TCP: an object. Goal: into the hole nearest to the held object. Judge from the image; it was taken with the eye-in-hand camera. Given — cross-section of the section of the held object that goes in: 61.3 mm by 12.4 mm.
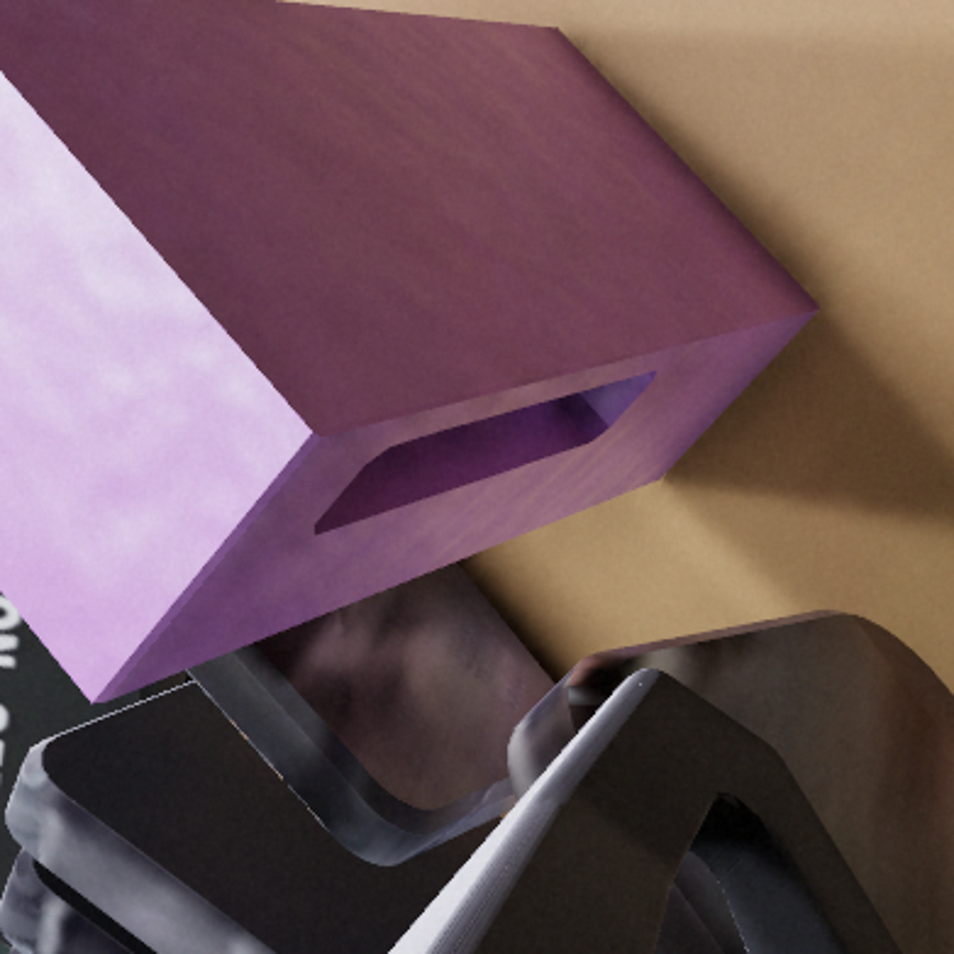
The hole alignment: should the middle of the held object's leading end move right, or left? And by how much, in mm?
0 mm
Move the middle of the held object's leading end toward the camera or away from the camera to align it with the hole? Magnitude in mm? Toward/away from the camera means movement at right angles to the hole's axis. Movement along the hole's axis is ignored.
26 mm away
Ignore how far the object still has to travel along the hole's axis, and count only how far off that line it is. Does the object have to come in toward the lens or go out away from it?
out
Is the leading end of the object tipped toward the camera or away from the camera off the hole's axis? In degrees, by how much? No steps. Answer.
9 degrees away
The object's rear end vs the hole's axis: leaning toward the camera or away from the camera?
Toward
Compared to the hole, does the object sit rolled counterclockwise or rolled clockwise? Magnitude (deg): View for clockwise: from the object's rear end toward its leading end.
1 degree clockwise
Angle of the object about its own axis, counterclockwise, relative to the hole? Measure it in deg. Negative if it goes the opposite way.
-1
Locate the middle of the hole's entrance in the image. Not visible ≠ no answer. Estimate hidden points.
x=505, y=443
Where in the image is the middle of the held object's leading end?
x=691, y=654
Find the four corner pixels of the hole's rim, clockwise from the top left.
x=379, y=446, x=664, y=368, x=598, y=441, x=301, y=540
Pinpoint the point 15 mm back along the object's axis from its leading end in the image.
x=790, y=785
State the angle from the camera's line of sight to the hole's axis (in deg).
76
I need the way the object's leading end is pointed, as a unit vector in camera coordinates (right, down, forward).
[-0.58, -0.74, 0.32]
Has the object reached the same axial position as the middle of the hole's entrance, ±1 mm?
No
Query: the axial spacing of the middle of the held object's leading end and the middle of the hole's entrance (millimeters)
33
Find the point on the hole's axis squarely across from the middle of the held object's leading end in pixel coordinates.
x=708, y=671
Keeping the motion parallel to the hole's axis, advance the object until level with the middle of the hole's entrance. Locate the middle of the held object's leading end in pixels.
x=459, y=393
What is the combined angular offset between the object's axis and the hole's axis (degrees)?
10
